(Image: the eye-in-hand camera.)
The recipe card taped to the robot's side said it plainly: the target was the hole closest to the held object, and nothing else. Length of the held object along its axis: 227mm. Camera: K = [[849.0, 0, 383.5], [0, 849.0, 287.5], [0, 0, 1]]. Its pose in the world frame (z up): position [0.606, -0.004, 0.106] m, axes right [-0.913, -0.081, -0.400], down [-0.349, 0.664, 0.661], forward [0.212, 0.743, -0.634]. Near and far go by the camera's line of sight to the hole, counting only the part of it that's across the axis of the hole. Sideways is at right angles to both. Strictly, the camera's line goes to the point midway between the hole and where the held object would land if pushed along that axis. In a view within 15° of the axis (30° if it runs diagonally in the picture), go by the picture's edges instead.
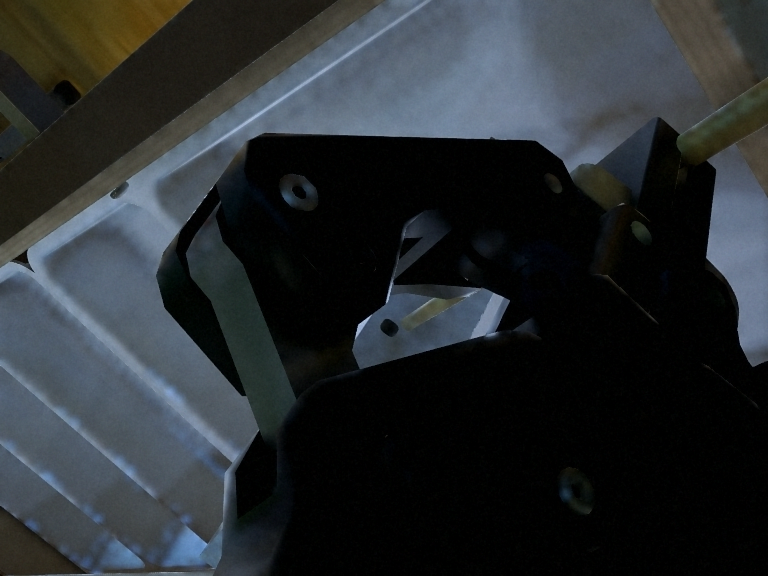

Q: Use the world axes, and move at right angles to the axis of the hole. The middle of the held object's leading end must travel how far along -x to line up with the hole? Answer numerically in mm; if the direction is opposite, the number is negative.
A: -3.4
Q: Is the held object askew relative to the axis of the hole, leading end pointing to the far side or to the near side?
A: far side
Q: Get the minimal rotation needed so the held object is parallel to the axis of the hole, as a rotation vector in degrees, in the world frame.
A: [7, -2, 9]
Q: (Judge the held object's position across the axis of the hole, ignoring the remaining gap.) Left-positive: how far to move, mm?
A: 3.4 mm
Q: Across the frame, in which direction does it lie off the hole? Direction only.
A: right
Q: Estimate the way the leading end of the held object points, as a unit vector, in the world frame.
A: [0.48, 0.87, -0.12]
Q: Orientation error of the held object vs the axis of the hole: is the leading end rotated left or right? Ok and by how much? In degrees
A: left, 9.6°
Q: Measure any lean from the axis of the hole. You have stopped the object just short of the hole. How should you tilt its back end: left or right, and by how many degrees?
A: Left, 9.6°
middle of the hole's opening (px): (389, 327)
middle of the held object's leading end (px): (407, 323)
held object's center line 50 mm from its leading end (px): (499, 266)
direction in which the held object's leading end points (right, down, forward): [-0.46, 0.33, 0.83]
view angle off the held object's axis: 34.2°
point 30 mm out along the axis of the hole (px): (431, 278)
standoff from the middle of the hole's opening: 4.5 mm
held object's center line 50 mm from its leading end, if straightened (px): (485, 233)
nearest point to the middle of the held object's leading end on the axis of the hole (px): (395, 320)
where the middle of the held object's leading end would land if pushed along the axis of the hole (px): (401, 330)
